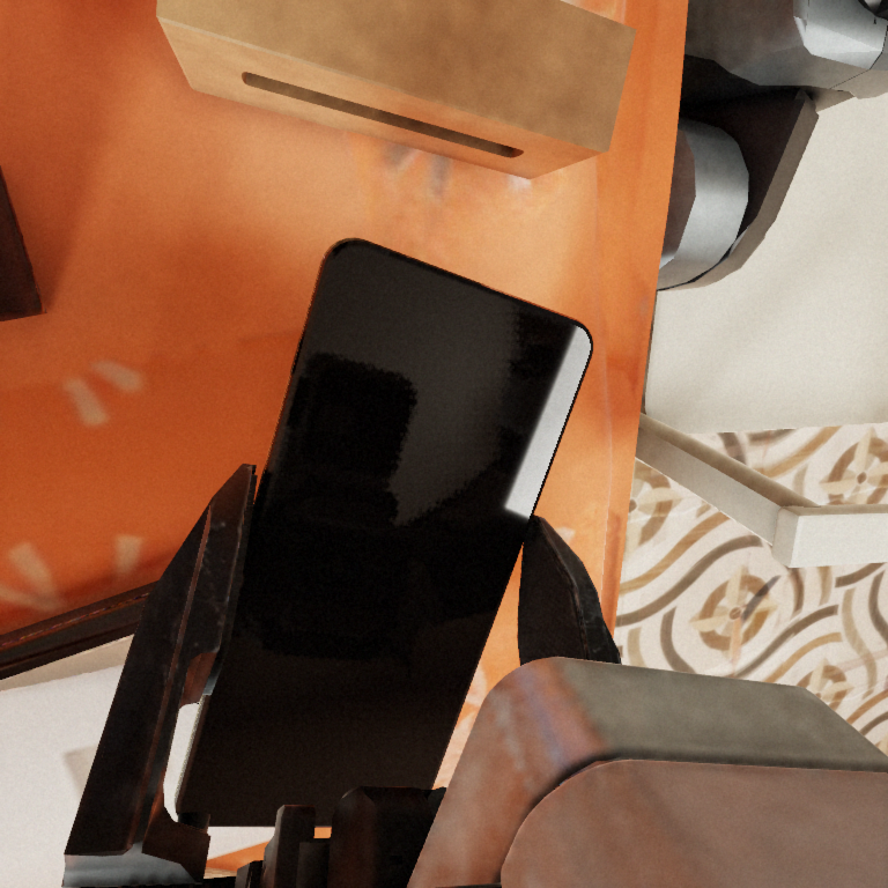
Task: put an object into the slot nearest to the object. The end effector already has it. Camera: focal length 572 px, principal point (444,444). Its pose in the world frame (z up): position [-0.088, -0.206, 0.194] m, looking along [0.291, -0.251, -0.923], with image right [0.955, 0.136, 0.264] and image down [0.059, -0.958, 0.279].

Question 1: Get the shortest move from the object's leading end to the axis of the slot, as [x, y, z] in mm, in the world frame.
[-21.6, 1.0, -30.8]
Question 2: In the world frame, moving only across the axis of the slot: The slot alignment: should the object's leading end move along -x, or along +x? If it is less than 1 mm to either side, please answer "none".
-x
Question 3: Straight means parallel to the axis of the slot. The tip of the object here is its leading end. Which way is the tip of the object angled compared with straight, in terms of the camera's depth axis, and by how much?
Away from the camera, 3°
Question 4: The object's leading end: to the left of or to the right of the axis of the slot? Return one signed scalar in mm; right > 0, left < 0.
+28
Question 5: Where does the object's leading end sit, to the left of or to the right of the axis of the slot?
right
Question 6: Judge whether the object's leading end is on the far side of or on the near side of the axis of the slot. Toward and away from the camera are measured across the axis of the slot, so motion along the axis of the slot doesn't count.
near side
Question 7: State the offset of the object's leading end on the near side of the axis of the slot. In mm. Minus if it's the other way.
+25
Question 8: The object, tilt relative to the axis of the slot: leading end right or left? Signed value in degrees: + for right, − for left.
+8
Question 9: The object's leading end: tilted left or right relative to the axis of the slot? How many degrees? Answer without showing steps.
8° right
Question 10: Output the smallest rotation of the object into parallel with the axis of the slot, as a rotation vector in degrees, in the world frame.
[1, 0, 8]
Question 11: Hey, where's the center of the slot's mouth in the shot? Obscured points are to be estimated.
(391,119)
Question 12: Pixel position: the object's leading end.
(475,281)
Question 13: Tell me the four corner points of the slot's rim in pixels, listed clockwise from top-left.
(240,69), (527,151), (512,158), (243,84)
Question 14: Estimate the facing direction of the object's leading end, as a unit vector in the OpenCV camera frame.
[0.31, -0.93, -0.18]
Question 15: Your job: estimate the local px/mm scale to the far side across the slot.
1.1
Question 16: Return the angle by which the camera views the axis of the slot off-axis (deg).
76
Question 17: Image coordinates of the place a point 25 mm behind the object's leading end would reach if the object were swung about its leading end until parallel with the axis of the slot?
(456,381)
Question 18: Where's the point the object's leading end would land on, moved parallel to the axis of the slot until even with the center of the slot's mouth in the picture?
(507,112)
